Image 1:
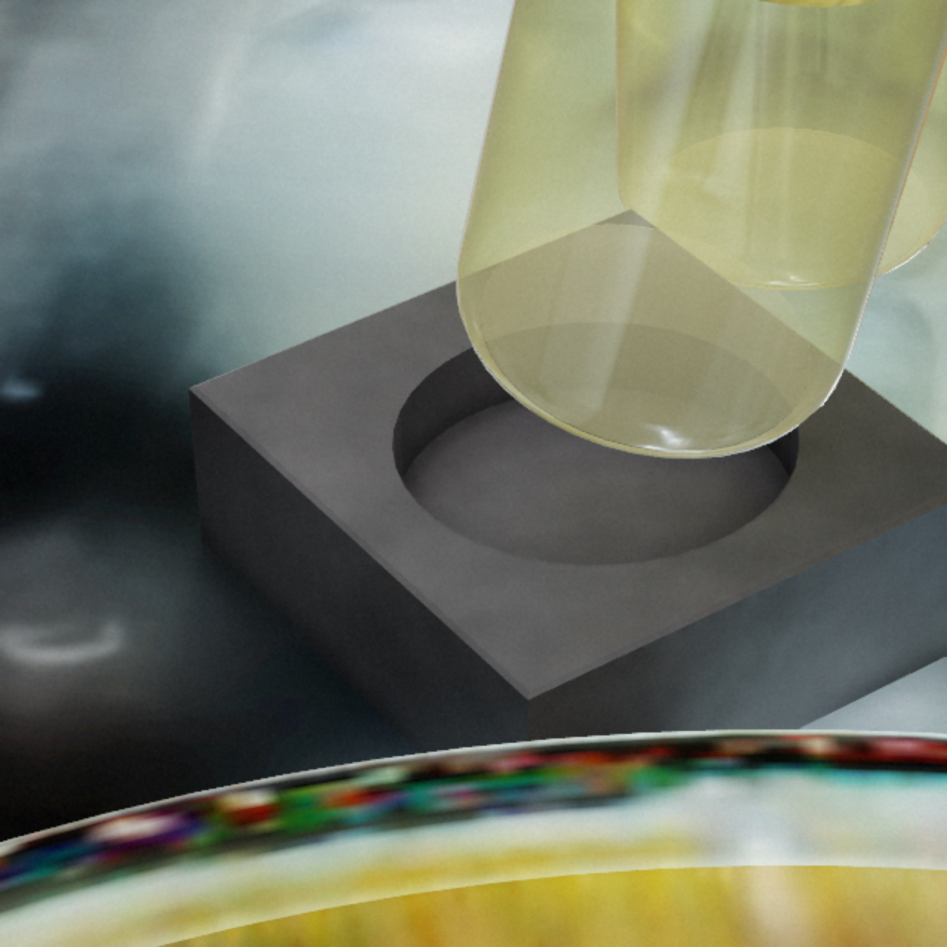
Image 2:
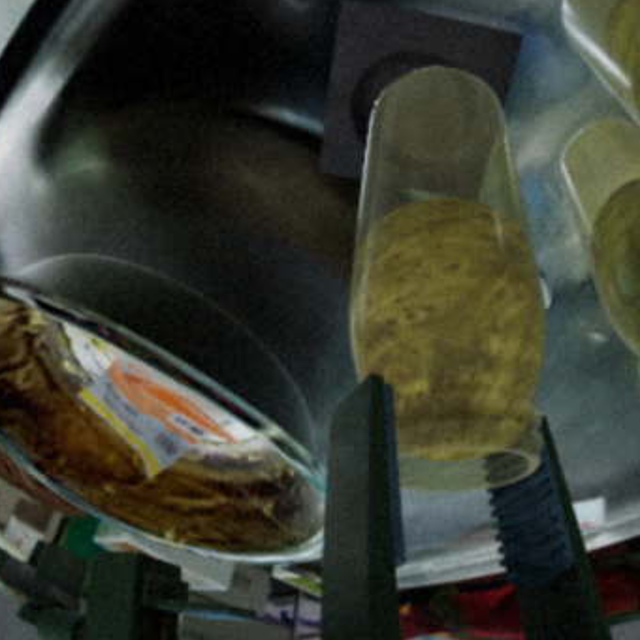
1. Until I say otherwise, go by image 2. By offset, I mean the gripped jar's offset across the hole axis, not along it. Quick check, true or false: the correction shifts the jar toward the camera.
False

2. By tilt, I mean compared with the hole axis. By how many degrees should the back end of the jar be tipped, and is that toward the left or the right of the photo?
5°, toward the left.

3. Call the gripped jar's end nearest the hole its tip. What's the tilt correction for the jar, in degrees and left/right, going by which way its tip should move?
5° right

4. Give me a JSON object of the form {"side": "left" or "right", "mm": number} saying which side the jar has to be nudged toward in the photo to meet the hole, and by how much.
{"side": "left", "mm": 12.2}

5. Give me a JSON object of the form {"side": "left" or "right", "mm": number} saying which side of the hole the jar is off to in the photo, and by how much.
{"side": "right", "mm": 12.2}

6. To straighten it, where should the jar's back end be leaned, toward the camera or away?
It should be leaned toward the camera.

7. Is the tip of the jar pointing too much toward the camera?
Yes
